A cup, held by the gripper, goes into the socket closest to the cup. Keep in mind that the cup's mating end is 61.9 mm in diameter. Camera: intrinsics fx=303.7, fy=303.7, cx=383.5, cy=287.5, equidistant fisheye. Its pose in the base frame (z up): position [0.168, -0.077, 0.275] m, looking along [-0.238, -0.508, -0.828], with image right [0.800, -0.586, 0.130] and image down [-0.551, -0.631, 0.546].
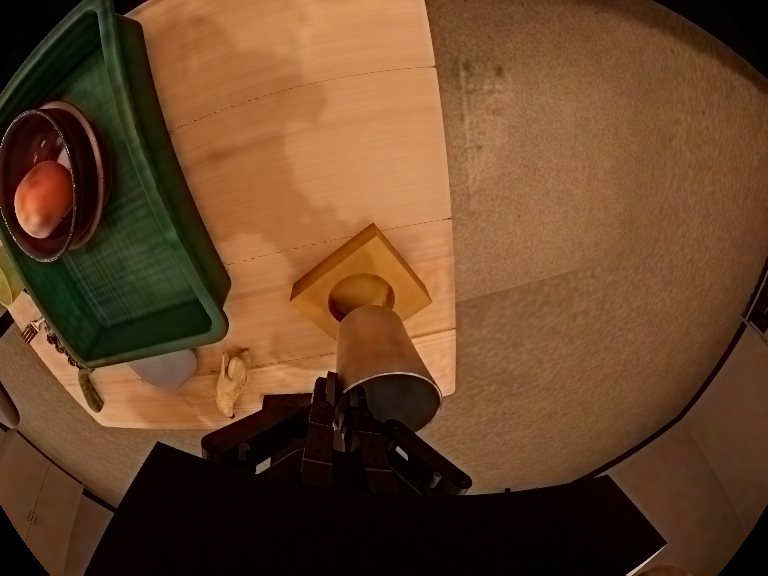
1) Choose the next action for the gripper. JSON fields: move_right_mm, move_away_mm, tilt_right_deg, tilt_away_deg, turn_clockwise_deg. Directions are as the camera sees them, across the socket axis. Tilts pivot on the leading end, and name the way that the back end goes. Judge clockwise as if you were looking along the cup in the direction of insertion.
{"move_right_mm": -4.3, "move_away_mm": -8.1, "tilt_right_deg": -2, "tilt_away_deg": 6, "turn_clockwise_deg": 0}
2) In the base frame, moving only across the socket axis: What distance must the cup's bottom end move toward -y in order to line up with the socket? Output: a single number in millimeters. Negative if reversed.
-9
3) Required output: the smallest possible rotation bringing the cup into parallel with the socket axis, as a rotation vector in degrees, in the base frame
[4, -5, 0]
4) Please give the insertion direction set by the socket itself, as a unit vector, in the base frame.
[0.00, 0.00, -1.00]
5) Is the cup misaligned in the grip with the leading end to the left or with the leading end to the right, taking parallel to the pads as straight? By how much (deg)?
5 deg left
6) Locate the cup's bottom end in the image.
(370, 332)
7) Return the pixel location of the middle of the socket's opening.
(361, 302)
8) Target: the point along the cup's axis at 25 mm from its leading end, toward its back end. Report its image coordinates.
(373, 349)
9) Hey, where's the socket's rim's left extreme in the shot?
(328, 306)
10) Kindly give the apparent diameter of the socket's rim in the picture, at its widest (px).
67
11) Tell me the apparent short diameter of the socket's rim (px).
54
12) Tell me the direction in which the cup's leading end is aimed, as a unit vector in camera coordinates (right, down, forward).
[-0.16, -0.45, 0.88]
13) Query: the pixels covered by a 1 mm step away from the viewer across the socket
0.8
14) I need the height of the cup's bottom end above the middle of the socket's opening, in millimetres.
37
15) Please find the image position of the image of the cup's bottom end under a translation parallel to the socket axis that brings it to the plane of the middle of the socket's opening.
(366, 308)
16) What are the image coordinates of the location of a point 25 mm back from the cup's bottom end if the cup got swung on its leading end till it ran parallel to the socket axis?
(373, 352)
